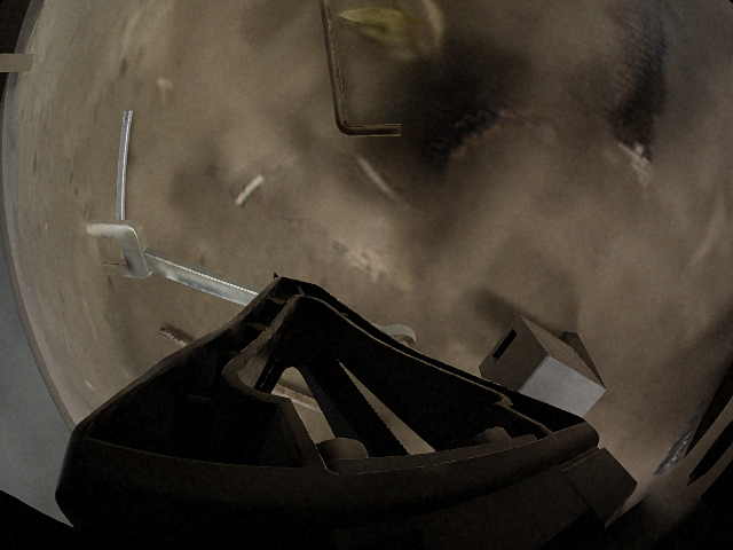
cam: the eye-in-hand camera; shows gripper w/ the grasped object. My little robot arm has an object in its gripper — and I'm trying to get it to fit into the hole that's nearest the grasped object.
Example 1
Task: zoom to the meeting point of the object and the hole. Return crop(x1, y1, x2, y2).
crop(380, 260, 560, 440)
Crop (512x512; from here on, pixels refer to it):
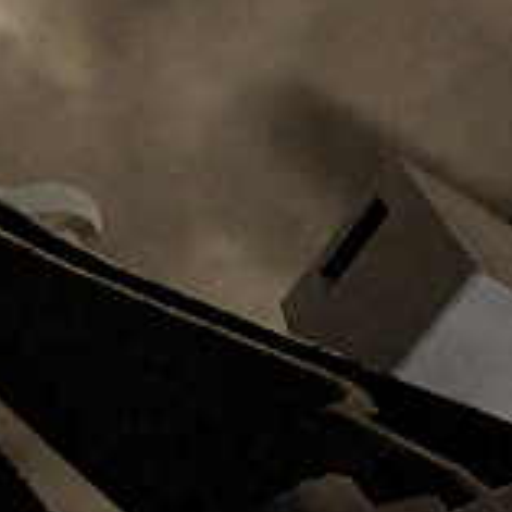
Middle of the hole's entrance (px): x=353, y=243
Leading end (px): x=92, y=246
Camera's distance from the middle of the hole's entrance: 11.8 cm
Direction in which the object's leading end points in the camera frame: [0.91, 0.32, 0.28]
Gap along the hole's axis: 32.0 mm
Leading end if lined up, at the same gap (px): x=145, y=129
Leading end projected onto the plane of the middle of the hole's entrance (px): x=310, y=354

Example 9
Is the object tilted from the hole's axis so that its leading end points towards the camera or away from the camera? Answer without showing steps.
Away

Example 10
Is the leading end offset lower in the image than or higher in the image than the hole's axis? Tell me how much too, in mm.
Lower, 14.8 mm

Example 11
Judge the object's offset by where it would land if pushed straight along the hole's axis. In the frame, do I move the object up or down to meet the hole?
up

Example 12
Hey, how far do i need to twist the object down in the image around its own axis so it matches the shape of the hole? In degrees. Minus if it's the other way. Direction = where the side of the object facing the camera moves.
-15.5

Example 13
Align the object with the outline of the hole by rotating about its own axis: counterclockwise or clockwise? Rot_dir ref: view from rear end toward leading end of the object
Counterclockwise

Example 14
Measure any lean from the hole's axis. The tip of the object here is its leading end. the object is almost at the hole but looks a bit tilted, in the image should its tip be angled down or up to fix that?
its tip should be angled down.

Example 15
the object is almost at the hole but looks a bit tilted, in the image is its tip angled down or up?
its tip is angled up.

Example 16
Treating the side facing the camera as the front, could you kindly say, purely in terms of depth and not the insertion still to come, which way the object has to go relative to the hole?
Toward the back

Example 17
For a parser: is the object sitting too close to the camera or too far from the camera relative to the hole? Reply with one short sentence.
It is too close to the camera.
